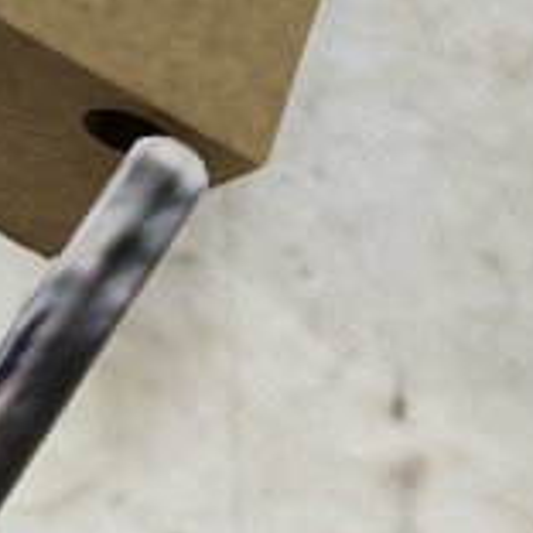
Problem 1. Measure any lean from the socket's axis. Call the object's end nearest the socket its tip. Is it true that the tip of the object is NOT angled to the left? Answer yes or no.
yes
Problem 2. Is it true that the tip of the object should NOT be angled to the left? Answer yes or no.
no
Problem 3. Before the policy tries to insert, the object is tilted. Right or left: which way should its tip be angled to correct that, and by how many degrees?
Left, 11.4 degrees
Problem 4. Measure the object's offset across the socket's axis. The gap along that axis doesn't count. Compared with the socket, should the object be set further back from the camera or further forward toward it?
Further back
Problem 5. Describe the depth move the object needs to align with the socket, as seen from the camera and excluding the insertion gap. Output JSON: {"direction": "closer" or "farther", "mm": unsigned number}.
{"direction": "farther", "mm": 4}
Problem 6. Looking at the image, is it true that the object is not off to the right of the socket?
No
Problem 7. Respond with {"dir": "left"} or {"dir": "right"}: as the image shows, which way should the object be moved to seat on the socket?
{"dir": "left"}
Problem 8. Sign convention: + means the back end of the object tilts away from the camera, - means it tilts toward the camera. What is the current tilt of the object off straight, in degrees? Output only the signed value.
-14.9
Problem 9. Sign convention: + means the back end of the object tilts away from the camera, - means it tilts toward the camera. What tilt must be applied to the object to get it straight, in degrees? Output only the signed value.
+14.9
